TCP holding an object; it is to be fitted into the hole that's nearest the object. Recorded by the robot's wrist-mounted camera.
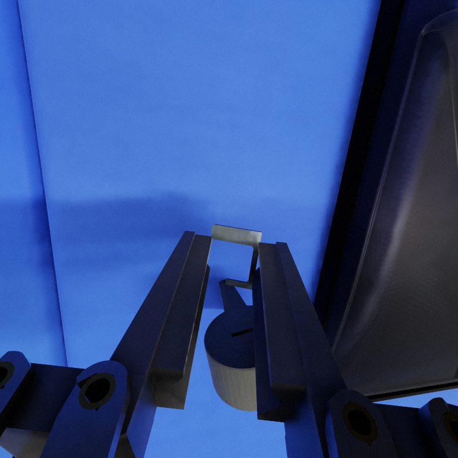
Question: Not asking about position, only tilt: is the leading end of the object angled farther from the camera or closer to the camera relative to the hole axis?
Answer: farther
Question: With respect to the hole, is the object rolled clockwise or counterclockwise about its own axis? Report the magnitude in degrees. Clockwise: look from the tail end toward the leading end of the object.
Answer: clockwise, 23 degrees
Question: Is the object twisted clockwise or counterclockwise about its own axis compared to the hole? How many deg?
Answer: clockwise, 23 degrees
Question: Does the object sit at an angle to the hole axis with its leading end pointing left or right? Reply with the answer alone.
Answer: left
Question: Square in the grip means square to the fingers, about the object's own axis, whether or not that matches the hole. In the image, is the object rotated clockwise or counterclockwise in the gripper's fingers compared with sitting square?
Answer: clockwise
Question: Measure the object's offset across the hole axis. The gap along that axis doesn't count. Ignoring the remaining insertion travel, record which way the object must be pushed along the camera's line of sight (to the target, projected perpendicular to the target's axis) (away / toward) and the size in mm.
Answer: Toward, 1.6 mm
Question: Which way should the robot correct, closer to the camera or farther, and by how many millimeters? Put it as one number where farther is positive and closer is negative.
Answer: -1.6 mm
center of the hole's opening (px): [245, 331]
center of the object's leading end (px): [238, 286]
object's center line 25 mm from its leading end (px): [246, 238]
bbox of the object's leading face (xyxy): [225, 283, 252, 289]
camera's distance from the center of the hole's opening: 12.5 cm
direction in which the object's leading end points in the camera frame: [-0.11, 0.94, 0.33]
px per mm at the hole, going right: 2.0
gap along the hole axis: 25.1 mm
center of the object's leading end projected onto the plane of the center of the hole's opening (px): [245, 329]
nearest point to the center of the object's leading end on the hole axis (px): [238, 288]
